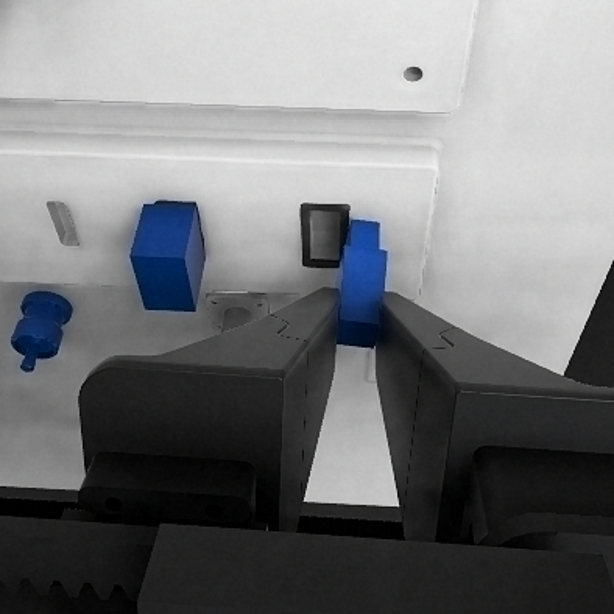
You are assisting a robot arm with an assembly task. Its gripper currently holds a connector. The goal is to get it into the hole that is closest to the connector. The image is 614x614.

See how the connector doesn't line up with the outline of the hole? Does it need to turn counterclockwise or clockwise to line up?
counterclockwise
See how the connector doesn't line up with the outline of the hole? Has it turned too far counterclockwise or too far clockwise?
clockwise
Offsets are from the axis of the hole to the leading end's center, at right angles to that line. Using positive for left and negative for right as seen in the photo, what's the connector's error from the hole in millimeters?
-8.4 mm
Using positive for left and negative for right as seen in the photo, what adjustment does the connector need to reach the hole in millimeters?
+8.4 mm
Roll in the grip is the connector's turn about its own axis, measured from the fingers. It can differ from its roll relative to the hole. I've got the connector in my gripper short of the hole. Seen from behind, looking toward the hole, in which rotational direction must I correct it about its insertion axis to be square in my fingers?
Counter-clockwise
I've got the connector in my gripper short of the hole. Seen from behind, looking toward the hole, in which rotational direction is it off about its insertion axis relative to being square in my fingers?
Clockwise
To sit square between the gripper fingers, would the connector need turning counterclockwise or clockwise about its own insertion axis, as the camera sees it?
Counterclockwise
